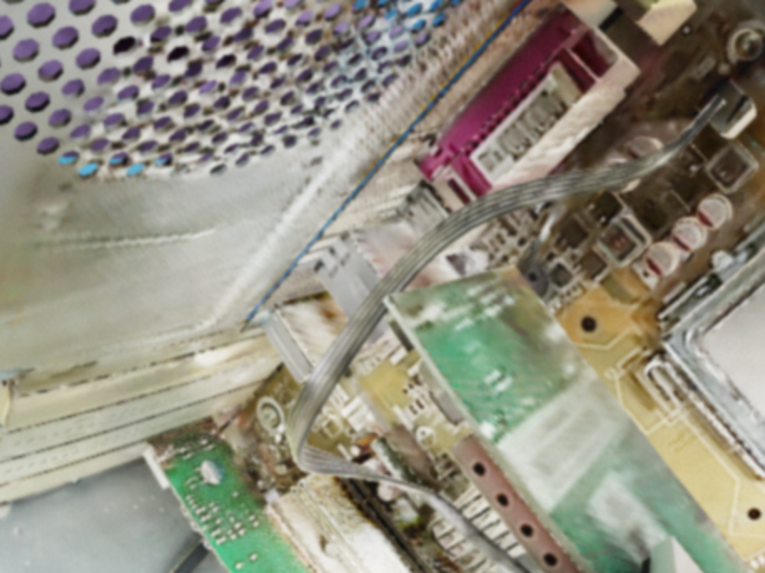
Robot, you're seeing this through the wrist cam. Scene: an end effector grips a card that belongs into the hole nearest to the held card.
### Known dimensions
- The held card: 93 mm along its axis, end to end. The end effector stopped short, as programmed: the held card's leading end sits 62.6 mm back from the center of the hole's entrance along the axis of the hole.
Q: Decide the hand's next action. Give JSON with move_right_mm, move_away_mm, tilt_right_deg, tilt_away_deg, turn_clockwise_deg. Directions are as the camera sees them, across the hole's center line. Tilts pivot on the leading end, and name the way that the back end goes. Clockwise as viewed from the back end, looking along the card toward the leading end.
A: {"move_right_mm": -15.8, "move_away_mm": -16.5, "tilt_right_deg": 3, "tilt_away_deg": 0, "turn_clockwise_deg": 0}
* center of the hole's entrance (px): (193, 68)
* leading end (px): (445, 290)
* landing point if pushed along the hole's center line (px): (279, 66)
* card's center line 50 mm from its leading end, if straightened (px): (616, 495)
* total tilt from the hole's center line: 3°
